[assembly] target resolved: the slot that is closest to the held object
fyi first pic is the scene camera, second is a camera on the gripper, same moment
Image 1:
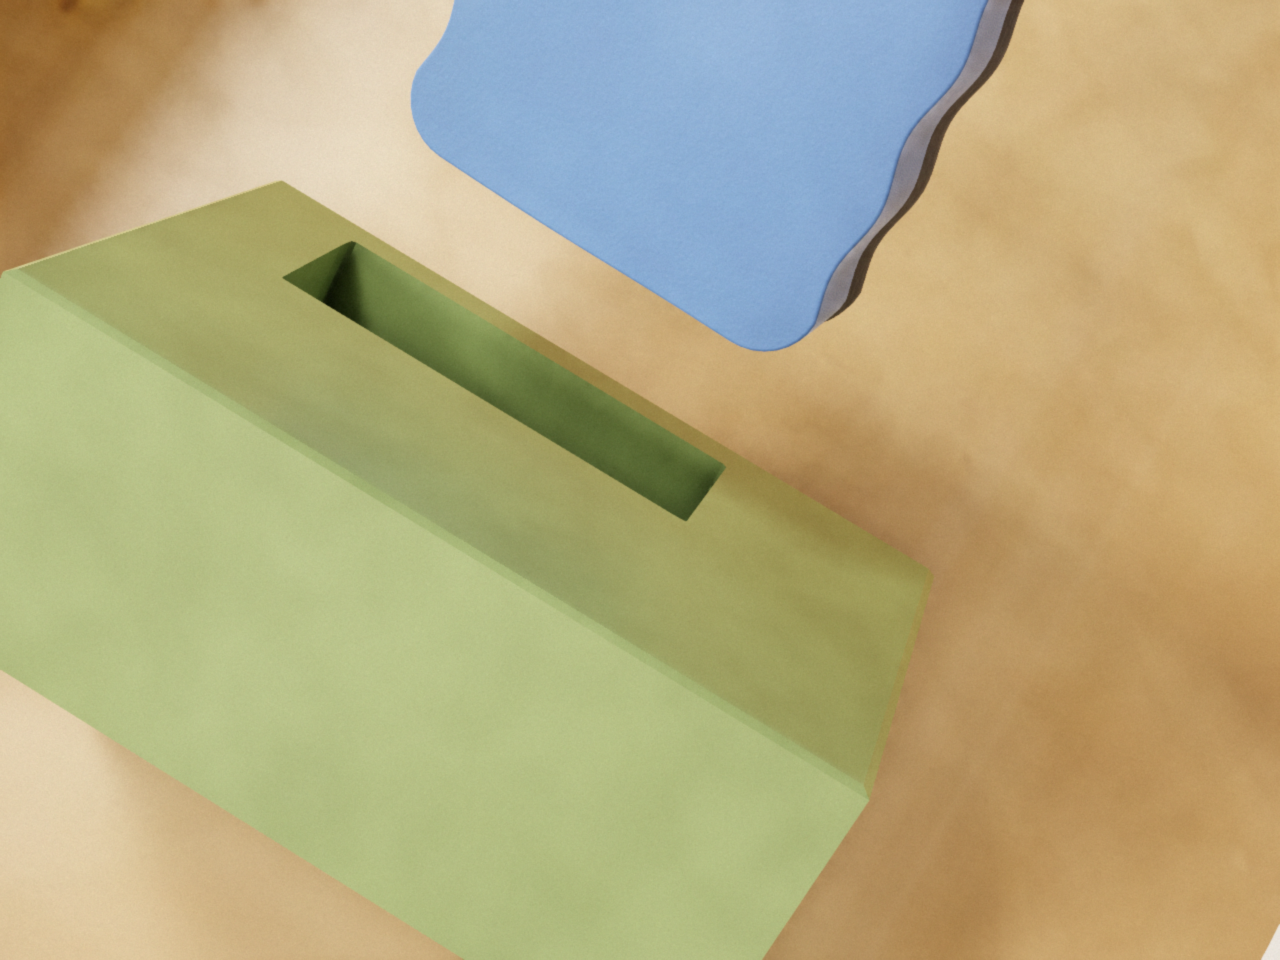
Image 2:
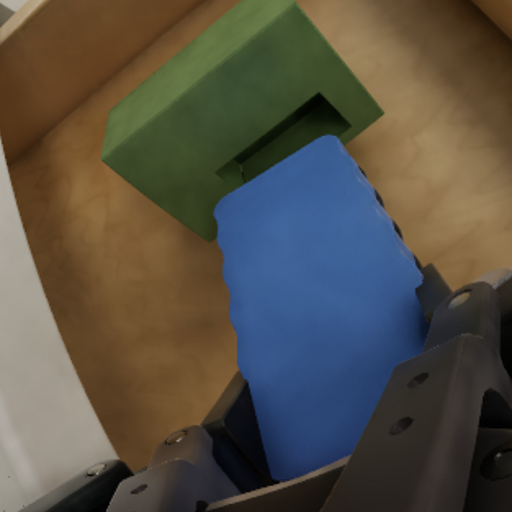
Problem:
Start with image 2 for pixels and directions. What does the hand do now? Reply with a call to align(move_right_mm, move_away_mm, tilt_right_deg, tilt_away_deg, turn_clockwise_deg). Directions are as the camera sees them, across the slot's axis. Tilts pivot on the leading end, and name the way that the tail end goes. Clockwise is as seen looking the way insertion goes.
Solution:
align(3.6, 0.3, 1, 2, -6)
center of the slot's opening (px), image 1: (510,373)
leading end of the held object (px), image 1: (612,236)
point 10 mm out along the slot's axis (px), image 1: (548,302)
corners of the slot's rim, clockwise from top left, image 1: (275,274), (352,240), (727,465), (686,522)
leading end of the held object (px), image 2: (287,184)
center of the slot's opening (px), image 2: (283,150)
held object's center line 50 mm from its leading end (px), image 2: (323,285)
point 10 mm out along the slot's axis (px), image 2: (289,164)
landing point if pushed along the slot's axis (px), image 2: (275,152)
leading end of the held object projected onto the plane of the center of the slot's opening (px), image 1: (529,390)
